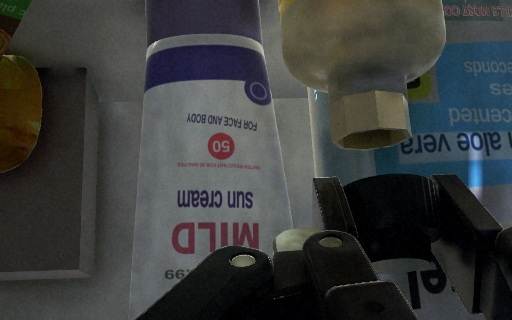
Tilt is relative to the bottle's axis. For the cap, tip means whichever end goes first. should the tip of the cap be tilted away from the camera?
no
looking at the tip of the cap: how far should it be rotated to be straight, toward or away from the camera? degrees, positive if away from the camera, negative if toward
-8.1°
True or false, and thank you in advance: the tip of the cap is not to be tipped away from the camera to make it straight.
True
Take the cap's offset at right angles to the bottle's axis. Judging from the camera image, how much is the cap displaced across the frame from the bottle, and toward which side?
2.1 mm toward the right
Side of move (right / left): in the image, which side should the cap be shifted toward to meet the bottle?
Left
